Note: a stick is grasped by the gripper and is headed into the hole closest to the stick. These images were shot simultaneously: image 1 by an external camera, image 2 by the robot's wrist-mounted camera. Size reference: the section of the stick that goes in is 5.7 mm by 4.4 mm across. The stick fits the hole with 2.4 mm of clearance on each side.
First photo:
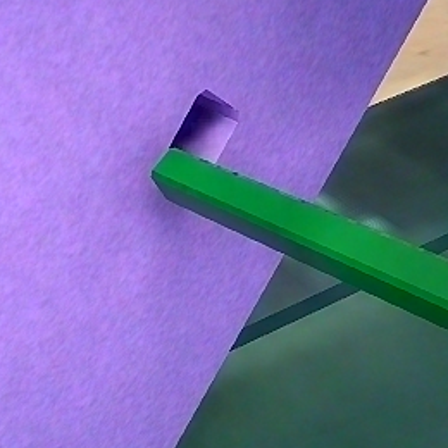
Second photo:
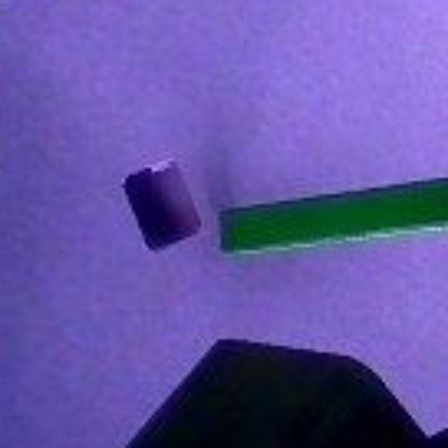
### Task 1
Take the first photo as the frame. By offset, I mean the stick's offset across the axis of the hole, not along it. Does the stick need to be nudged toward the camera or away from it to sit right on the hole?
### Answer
Away from it
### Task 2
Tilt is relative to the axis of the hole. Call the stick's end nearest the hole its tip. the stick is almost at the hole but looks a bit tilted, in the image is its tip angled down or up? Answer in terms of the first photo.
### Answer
its tip is angled down.
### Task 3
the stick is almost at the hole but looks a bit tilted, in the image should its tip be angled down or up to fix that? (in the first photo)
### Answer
its tip should be angled up.
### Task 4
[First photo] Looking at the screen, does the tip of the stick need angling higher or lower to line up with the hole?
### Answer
Higher
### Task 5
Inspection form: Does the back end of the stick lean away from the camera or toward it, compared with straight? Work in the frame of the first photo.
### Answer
The back end leans 8° toward the camera.
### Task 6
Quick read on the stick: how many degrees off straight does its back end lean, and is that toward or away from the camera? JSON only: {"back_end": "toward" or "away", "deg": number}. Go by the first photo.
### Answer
{"back_end": "toward", "deg": 8}
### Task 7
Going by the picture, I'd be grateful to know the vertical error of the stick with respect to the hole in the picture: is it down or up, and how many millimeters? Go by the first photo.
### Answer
Down, 5.8 mm
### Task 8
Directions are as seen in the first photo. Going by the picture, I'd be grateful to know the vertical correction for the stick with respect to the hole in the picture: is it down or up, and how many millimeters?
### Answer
Up, 5.8 mm
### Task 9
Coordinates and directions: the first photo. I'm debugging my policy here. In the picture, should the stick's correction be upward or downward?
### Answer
Upward
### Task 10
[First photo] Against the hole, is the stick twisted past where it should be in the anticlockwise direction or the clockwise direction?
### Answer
clockwise
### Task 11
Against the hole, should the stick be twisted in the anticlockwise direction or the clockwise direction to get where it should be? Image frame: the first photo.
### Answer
anticlockwise
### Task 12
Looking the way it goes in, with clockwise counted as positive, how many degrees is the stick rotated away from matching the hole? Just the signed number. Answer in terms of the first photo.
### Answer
+19
